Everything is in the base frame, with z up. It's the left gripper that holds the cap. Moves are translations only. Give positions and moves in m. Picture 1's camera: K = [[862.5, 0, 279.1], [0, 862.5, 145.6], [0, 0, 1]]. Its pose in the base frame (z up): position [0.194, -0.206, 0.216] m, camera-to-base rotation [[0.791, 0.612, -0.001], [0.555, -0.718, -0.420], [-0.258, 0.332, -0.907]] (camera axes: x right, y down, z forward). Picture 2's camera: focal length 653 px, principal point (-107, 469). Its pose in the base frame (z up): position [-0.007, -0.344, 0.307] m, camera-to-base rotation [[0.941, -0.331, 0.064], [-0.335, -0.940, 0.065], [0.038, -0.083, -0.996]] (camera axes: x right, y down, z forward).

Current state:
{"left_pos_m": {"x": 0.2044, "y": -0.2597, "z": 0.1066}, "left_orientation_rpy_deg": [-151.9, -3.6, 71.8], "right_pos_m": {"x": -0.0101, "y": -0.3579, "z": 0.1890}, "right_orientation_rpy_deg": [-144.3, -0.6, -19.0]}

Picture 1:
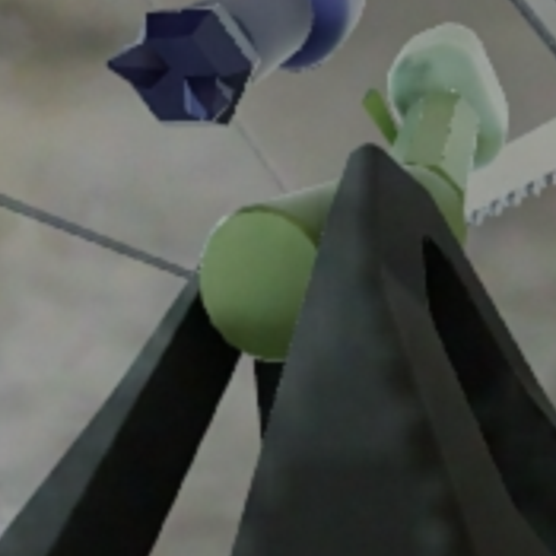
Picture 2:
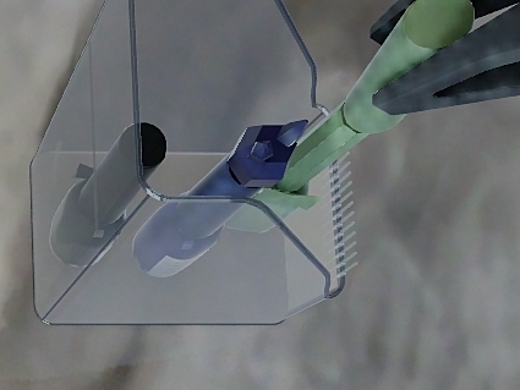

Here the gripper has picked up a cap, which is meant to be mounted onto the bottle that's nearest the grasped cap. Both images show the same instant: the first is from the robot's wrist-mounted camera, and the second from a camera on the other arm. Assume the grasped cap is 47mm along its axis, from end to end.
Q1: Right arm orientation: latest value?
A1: [-144.3, -0.6, -19.0]
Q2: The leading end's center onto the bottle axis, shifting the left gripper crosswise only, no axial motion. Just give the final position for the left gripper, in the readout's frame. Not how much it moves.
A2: {"x": 0.2048, "y": -0.2582, "z": 0.1066}
